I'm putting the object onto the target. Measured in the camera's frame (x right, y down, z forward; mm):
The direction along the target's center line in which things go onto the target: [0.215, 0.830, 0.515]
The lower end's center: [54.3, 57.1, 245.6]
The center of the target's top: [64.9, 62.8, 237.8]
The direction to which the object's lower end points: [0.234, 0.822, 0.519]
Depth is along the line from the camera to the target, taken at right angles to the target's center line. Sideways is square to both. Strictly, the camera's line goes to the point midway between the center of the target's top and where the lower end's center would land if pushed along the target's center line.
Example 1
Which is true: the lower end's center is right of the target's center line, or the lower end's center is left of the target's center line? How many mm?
11.2 mm left

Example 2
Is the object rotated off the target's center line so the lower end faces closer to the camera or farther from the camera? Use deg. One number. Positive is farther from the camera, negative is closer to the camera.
+0.5

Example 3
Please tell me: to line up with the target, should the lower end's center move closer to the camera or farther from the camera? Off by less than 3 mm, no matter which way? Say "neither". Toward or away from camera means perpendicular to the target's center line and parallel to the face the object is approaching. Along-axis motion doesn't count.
Closer

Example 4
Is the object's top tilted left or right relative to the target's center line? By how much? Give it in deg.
1.1° left
